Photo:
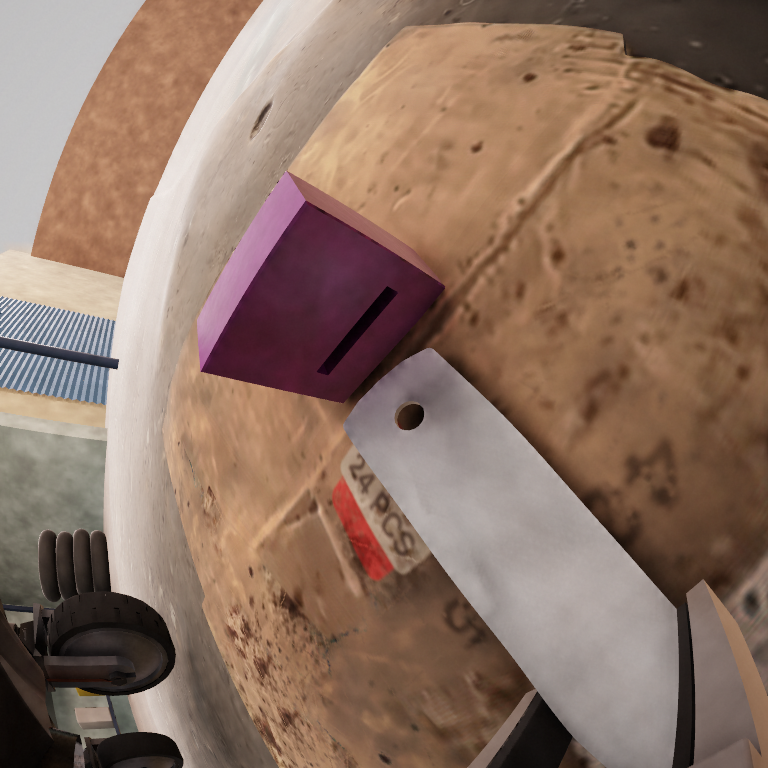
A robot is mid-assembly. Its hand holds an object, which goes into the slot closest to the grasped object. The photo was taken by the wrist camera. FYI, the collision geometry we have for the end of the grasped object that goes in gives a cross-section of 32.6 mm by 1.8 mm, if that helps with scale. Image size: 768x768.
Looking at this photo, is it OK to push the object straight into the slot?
No. Tilt the object's back end 9° to the left and 4° away from the viewer, pivoting on its leading end. Roll it 20° anticlockwise, as seen from its back end. Shift the object 2.9 mm toward the viewer. Then guide it straight in.
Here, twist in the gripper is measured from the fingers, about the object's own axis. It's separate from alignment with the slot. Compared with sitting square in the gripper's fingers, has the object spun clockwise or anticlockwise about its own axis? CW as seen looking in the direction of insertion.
clockwise
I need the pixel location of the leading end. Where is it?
(382, 379)
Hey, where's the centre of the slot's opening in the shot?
(355, 333)
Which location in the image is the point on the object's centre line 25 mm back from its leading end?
(434, 442)
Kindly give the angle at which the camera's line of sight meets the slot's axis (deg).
47
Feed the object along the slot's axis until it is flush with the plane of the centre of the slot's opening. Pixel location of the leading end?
(360, 338)
